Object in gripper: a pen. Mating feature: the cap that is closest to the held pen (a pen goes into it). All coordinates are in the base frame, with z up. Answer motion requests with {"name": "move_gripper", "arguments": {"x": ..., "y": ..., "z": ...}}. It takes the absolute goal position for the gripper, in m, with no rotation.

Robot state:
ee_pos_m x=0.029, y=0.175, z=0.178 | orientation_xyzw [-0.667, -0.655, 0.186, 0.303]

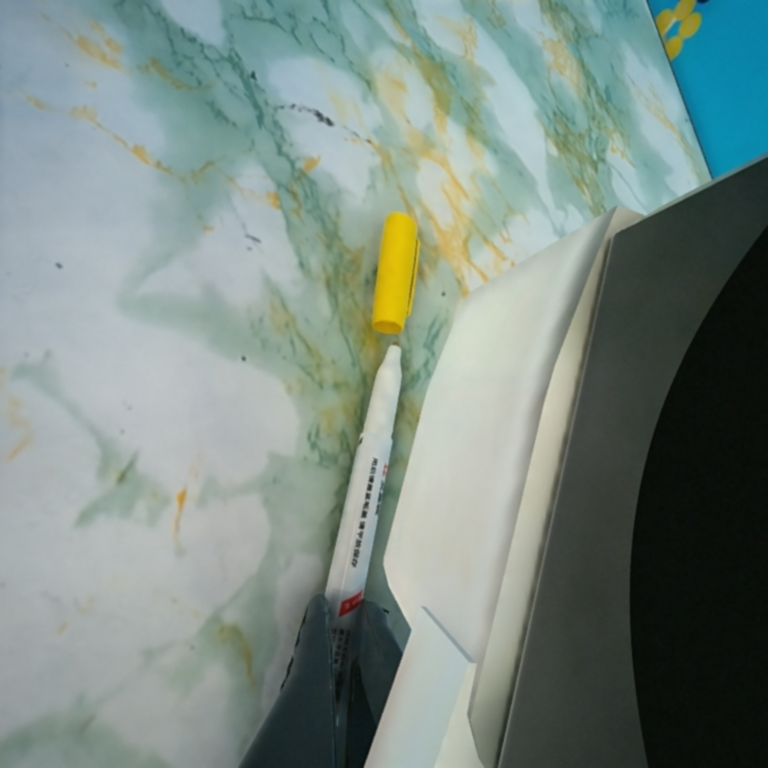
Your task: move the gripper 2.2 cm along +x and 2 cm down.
{"name": "move_gripper", "arguments": {"x": 0.051, "y": 0.175, "z": 0.158}}
